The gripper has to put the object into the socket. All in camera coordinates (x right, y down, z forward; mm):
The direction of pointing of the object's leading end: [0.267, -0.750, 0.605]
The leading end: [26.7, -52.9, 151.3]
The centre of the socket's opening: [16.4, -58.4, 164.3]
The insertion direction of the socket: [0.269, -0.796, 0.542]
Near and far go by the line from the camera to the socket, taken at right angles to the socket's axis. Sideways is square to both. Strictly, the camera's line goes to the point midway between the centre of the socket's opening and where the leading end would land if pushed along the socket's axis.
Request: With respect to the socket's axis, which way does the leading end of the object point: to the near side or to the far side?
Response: far side
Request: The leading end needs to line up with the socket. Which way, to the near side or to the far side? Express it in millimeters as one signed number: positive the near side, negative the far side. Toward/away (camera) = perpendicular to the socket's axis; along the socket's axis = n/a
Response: -10
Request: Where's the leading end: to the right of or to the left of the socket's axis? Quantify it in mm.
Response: right, 12 mm
